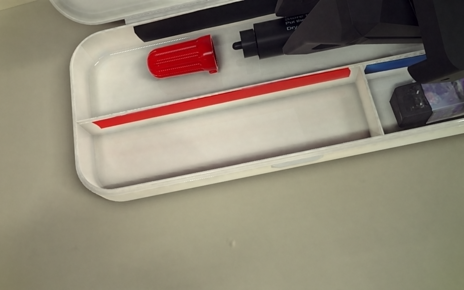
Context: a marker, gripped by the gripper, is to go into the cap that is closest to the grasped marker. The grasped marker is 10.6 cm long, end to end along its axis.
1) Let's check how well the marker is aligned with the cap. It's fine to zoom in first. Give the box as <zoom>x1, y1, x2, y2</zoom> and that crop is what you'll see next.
<zoom>200, 0, 300, 100</zoom>
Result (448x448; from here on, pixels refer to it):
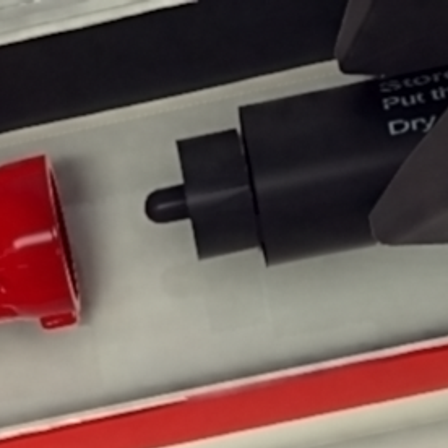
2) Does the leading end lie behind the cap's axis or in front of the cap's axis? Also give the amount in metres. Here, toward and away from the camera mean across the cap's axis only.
Unclear from this view: somewhere between 0.0040 m in front and 0.0100 m behind. A closer look or another angle would help.
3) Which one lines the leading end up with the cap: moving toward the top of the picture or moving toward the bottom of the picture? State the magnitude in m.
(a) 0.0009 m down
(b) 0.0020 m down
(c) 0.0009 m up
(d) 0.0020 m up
a
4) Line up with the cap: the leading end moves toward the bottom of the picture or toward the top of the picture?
Down
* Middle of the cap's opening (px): x=63, y=234
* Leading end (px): x=143, y=210
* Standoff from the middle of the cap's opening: 0.0093 m
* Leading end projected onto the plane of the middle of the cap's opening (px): x=62, y=226
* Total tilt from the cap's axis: 0°
